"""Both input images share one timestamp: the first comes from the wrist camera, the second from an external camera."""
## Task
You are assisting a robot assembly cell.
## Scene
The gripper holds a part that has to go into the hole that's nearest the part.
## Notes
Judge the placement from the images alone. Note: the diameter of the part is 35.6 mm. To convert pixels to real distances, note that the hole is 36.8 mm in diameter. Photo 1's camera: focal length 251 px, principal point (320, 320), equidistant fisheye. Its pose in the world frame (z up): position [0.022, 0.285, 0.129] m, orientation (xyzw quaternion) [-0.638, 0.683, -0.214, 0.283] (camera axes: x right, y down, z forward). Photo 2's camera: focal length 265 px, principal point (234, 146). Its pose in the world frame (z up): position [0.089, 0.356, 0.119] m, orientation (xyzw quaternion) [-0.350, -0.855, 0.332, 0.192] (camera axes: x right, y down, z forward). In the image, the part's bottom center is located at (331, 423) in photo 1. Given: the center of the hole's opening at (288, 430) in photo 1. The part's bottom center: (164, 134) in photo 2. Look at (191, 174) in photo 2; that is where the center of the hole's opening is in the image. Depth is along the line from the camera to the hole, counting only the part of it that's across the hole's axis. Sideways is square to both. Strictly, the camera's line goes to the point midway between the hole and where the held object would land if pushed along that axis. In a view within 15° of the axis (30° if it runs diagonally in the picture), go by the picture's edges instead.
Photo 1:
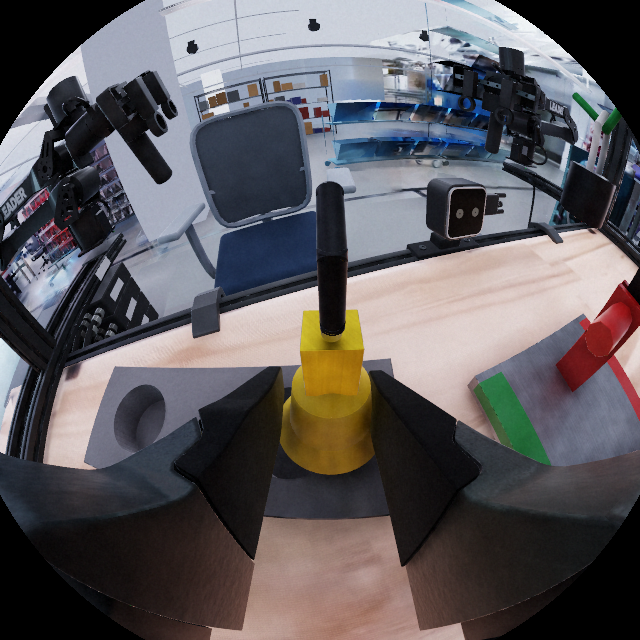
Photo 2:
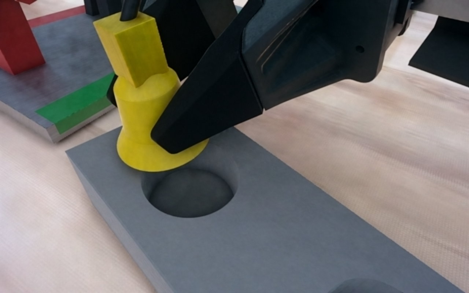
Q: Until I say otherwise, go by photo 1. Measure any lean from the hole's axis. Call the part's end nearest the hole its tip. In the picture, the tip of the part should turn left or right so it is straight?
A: right
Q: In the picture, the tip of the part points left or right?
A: left
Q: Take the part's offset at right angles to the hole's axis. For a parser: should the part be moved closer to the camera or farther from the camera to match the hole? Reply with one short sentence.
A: It should be moved farther from the camera.
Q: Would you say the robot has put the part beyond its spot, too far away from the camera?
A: No
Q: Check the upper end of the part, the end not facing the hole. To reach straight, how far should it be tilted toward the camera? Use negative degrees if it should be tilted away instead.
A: 5°
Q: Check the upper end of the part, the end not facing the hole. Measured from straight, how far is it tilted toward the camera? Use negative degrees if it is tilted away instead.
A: -5°
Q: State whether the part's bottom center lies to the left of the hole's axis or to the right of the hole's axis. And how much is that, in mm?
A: 14.3 mm right
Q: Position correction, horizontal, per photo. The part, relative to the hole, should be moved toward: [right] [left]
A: Left
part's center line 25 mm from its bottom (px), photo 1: (331, 380)
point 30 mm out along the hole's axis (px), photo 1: (264, 399)
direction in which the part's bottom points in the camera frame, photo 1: [0.03, 0.76, 0.65]
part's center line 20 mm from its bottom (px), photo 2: (149, 91)
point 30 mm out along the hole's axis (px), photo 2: (189, 111)
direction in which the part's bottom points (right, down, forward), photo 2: [0.06, 0.67, 0.74]
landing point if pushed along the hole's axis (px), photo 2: (166, 150)
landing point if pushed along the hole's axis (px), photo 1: (332, 430)
